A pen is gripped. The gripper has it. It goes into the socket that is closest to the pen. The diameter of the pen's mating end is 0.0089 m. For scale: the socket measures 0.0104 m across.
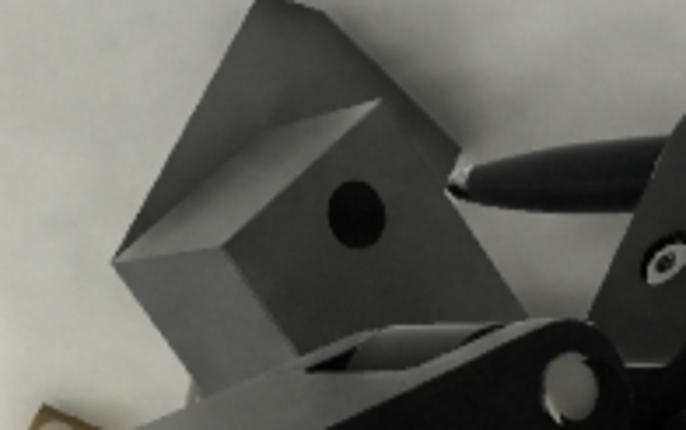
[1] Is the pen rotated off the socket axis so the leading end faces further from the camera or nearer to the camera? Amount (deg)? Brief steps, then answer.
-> Leading end at (455, 186)
30 mm back along its center line: (598, 176)
If it were straight, that would be at (606, 159)
The difference has a component of 10.2 px nearer to the camera
At about 6.16 px/mm, that's 10.2 / 6.16 = 1.7 mm
Its rear end leans asin(1.7 / 30) = 3° that way, so its leading end points further from the camera
=> Further, 3 degrees
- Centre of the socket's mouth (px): (356, 214)
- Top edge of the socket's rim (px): (350, 180)
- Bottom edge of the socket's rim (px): (363, 249)
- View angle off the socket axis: 34 degrees
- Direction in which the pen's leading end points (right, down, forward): [-0.46, 0.14, 0.87]
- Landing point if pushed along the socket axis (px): (363, 202)
